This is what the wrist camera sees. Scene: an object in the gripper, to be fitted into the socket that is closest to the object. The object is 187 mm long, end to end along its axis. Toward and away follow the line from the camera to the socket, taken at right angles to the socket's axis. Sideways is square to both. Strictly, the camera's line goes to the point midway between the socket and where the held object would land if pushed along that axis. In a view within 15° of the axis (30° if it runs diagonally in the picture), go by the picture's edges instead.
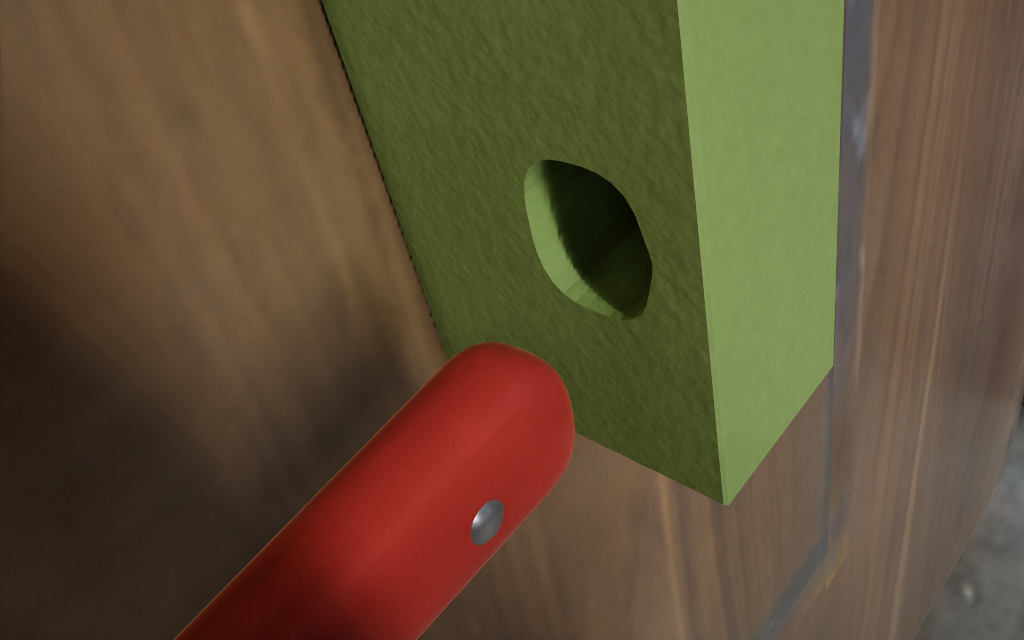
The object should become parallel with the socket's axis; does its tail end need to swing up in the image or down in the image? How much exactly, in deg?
Up, 1.2°

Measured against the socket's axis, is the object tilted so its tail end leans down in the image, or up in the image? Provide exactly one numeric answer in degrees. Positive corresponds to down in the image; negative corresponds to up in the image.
1.2

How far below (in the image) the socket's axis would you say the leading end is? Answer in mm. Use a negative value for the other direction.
7.1

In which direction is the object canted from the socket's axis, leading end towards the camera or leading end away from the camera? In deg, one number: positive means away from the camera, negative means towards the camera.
0.6

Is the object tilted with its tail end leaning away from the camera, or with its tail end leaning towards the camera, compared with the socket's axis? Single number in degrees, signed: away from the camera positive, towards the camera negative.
-0.6

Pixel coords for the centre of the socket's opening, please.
(585, 243)

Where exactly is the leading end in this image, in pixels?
(543, 380)

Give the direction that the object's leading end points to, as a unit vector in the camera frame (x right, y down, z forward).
[0.62, -0.61, 0.50]

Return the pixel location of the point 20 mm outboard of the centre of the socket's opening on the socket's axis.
(459, 360)

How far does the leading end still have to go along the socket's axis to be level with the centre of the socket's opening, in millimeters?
14.5 mm

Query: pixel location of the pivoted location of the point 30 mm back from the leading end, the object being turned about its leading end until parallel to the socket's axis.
(318, 608)

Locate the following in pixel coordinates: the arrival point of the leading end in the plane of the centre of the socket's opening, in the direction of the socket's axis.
(627, 295)

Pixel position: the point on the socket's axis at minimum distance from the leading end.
(497, 325)

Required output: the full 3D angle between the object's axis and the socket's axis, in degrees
1.3°
